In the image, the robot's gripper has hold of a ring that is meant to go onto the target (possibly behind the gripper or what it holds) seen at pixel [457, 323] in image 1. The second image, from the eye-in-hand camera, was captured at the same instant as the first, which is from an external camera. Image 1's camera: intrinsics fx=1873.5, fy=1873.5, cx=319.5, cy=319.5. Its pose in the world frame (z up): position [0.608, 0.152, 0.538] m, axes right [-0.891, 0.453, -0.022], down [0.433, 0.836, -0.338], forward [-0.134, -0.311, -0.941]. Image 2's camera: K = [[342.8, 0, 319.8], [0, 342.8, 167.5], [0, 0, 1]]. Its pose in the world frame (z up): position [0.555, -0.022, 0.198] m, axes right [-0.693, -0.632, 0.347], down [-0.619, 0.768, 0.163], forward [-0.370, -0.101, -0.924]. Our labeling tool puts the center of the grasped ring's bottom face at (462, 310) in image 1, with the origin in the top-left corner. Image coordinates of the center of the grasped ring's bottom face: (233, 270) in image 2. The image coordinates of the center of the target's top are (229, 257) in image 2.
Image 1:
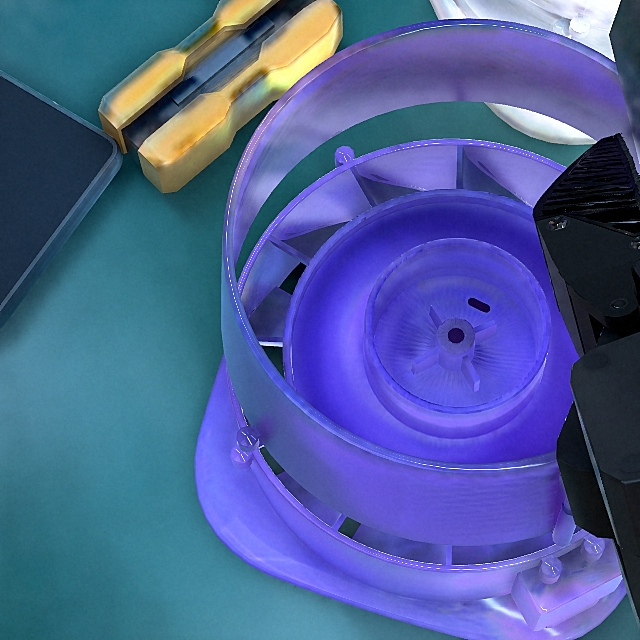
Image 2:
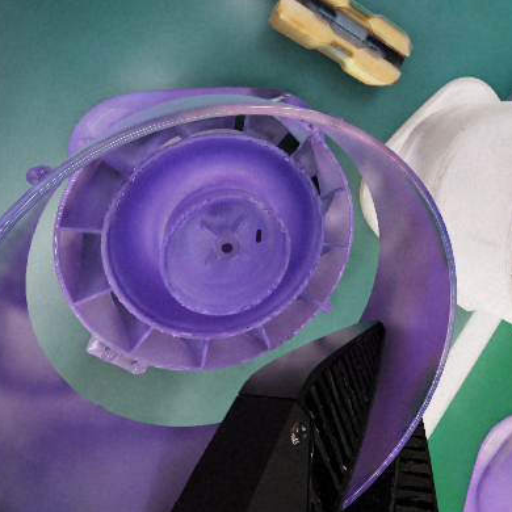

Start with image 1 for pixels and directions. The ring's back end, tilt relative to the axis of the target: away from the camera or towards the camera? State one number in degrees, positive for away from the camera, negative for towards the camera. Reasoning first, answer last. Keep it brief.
If it were straight, the ring would be seen about 20° from end-on
It's seen about 22° from end-on
Its back end leans 22 - 20 = 2° away from the camera, so its leading end points towards the camera
Answer: +2
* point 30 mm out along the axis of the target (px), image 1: (463, 283)
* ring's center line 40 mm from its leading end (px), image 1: (469, 249)
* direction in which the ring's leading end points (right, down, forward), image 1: [0.03, 0.36, 0.93]
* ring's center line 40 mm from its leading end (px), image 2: (254, 334)
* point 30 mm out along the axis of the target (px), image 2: (239, 296)
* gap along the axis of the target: 10.2 mm
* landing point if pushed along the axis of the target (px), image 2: (230, 258)
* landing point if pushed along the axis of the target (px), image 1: (460, 323)
